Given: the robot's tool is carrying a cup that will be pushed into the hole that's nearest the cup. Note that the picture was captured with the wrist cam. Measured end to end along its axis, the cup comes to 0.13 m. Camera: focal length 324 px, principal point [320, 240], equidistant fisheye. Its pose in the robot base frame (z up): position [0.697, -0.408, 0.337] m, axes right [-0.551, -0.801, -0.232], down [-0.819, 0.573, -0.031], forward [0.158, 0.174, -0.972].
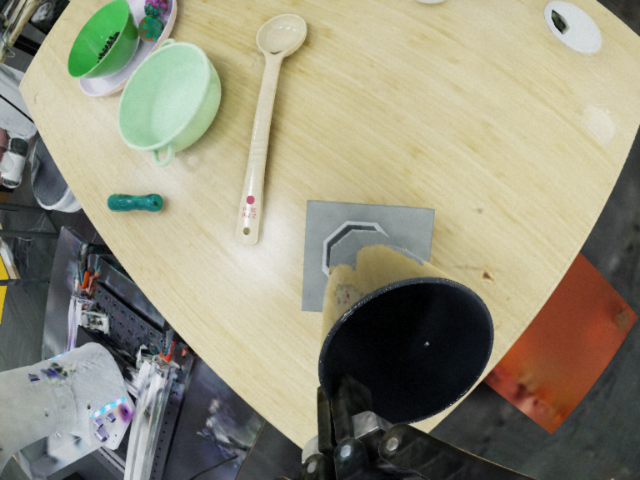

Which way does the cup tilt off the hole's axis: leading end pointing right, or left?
Left

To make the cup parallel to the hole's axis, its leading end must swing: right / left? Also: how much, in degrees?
Right, 3 deg

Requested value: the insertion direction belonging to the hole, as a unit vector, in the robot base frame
[0.29, 0.08, -0.95]

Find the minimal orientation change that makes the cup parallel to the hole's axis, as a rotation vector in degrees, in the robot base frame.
[1, 7, 1]

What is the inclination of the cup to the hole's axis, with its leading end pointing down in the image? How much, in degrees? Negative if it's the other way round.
-6

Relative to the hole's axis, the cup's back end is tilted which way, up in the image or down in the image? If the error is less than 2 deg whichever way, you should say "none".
Down

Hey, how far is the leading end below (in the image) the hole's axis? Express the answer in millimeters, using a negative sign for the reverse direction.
-0.3

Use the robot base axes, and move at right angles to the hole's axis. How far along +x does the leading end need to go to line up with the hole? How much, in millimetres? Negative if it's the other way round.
0.0
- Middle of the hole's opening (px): [359, 257]
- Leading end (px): [361, 261]
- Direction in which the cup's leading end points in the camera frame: [-0.05, -0.27, 0.96]
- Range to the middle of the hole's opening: 26.4 cm

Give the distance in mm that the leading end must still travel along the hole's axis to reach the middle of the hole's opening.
Hard to tell from nearly end-on: about 2 to 29 mm. A side view would settle it.
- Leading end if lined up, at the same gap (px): [361, 261]
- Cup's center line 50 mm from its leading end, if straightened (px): [371, 279]
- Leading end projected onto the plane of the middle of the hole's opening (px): [359, 257]
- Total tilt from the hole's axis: 7 deg
